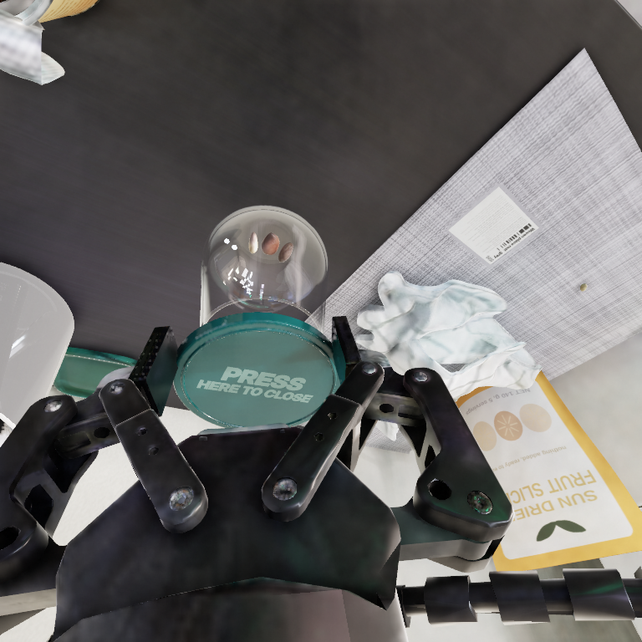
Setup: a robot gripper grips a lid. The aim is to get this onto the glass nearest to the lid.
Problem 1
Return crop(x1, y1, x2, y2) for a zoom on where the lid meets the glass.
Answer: crop(100, 220, 380, 500)
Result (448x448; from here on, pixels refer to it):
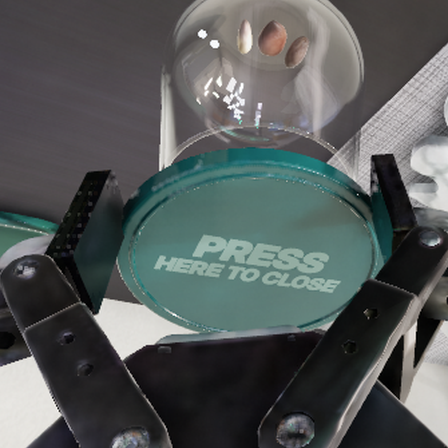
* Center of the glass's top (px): (260, 196)
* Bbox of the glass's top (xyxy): [157, 123, 356, 253]
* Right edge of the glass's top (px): (357, 201)
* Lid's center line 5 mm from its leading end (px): (254, 260)
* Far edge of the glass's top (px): (256, 253)
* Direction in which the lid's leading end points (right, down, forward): [-0.11, -0.64, 0.76]
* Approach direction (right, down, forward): [-0.07, -0.72, 0.69]
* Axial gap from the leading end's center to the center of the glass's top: 24 mm
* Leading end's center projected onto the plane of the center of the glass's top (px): (258, 195)
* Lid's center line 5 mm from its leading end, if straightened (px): (254, 261)
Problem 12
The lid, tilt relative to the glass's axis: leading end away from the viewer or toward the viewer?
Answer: Away
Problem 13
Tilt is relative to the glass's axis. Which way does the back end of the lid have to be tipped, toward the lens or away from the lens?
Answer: Away from the lens
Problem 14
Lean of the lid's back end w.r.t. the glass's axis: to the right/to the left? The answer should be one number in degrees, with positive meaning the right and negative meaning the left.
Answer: 2
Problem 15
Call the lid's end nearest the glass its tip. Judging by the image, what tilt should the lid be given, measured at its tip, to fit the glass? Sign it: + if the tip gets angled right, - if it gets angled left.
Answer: 2°
